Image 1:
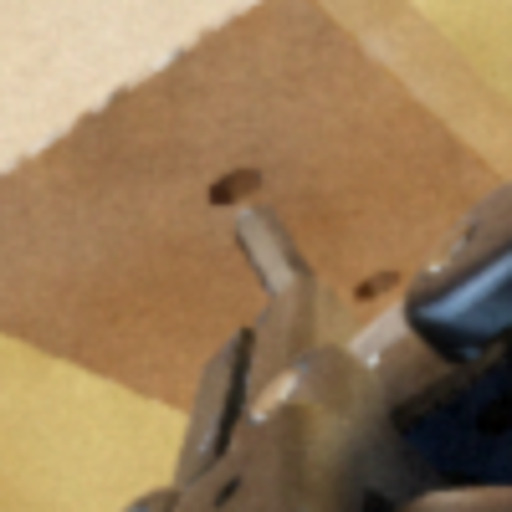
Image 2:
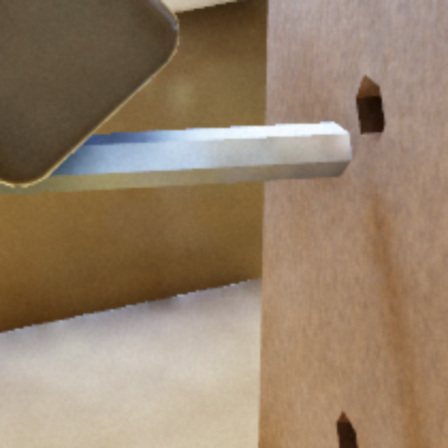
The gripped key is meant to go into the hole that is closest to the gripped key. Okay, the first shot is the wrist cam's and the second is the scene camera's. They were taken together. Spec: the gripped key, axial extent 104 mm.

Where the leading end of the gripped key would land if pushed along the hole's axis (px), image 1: (244, 204)
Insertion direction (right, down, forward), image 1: [-0.36, -0.80, 0.48]
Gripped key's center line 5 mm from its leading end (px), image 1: (272, 253)
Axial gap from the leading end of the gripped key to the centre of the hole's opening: 2 mm
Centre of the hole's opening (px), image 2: (369, 111)
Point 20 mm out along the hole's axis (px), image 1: (308, 341)
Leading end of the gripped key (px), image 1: (252, 221)
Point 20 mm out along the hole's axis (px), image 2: (161, 133)
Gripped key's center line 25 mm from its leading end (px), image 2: (93, 162)

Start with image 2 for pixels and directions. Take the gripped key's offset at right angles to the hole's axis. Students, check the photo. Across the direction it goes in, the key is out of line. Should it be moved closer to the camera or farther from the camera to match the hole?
Closer

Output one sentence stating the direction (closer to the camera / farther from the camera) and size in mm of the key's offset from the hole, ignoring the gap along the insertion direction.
The key is 3 mm farther from the camera.
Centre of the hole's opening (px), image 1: (235, 187)

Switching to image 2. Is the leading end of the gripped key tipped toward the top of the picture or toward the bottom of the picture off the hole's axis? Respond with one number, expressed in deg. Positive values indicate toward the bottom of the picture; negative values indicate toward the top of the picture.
3

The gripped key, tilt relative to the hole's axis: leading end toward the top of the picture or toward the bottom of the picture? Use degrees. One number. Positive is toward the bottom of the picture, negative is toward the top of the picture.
3

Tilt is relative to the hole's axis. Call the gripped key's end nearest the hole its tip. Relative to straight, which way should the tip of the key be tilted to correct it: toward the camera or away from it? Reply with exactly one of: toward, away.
toward

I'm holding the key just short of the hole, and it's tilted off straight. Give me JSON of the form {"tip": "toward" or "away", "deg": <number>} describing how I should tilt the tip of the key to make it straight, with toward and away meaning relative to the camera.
{"tip": "toward", "deg": 9}
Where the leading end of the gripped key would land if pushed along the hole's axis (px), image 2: (362, 147)

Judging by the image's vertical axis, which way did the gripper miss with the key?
Down

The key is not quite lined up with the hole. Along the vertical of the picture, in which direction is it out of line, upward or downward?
Downward
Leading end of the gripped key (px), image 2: (339, 149)
